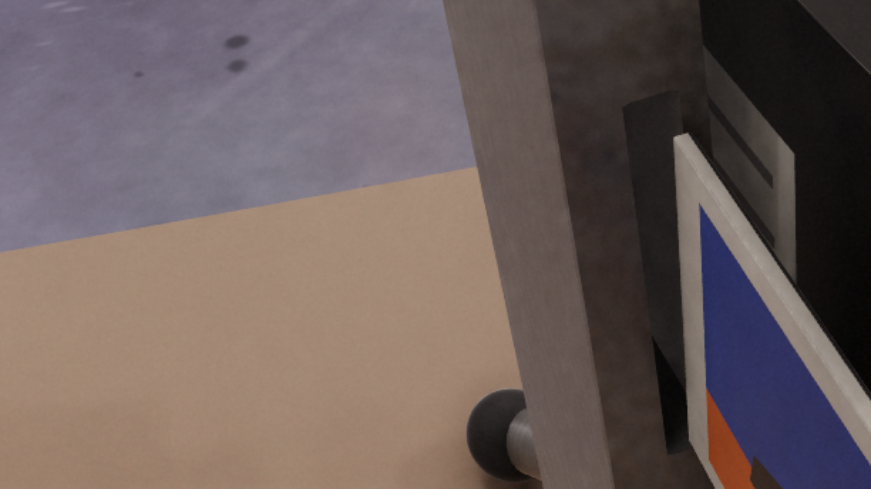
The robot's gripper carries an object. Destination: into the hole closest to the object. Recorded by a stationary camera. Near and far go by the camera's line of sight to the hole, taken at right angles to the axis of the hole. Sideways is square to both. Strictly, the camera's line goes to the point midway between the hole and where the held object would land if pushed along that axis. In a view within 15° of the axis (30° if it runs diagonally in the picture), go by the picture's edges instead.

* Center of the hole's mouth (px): (672, 289)
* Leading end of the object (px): (689, 300)
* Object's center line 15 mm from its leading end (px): (752, 404)
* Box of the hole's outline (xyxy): [621, 87, 714, 456]
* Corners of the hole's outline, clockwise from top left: (621, 105), (678, 87), (714, 442), (667, 456)
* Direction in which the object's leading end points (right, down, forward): [-0.15, -0.60, 0.78]
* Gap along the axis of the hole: 0.004 m
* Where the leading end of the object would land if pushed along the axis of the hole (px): (675, 278)
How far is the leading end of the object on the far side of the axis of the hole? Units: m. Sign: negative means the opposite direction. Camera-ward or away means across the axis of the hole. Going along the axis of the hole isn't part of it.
-0.001
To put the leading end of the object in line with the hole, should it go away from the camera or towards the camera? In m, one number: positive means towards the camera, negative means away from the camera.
-0.001
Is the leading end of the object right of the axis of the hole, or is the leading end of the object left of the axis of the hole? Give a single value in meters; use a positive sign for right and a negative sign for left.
0.001
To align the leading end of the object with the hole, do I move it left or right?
Left
